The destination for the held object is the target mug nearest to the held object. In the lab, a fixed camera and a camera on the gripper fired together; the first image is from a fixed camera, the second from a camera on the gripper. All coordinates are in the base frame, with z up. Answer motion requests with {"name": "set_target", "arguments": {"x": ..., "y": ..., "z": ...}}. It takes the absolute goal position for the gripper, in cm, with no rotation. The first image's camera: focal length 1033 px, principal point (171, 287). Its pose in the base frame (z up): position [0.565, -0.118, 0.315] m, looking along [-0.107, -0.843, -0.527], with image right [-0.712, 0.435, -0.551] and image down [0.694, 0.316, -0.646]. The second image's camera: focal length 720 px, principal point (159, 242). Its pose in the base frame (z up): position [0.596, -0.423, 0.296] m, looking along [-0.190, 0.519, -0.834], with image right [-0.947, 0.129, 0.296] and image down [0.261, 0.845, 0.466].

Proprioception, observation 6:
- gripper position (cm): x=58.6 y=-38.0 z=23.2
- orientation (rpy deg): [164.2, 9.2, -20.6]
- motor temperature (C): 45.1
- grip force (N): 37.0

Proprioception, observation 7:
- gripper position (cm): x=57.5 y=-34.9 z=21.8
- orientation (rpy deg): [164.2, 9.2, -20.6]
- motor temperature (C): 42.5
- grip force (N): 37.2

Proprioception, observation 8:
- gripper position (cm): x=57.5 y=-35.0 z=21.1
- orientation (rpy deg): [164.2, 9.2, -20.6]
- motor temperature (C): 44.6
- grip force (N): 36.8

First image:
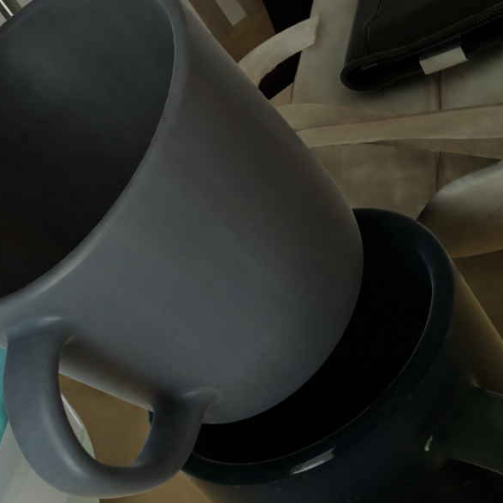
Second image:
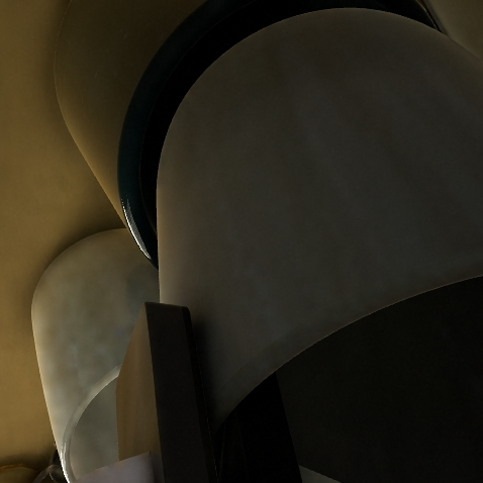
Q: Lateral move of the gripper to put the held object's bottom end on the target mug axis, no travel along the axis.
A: {"name": "set_target", "arguments": {"x": 57.3, "y": -34.4, "z": 21.1}}

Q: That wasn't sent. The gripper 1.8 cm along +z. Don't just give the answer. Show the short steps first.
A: Now at x=57.5 y=-35.0 z=21.1
Move by x=0.0 y=0.0 z=1.8
x: 57.5 + 0.0 = 57.5
y: -35.0 + 0.0 = -35.0
z: 21.1 + 1.8 = 22.9
=> {"name": "set_target", "arguments": {"x": 57.5, "y": -35.0, "z": 22.9}}
